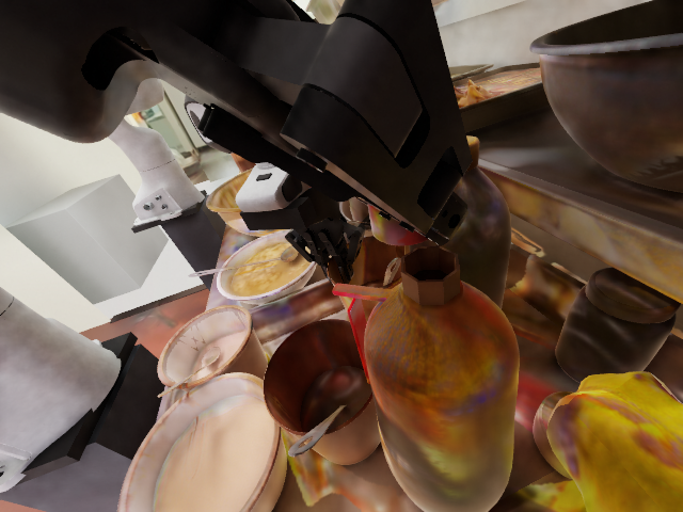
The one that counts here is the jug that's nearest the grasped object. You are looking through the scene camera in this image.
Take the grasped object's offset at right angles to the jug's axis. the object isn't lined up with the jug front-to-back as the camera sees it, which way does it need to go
forward, toward the camera
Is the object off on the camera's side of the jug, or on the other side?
the other side
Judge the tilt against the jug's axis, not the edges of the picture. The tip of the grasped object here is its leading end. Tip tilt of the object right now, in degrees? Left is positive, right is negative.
+2°
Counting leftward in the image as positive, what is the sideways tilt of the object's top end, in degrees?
-2°
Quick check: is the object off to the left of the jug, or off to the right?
It's off to the left.
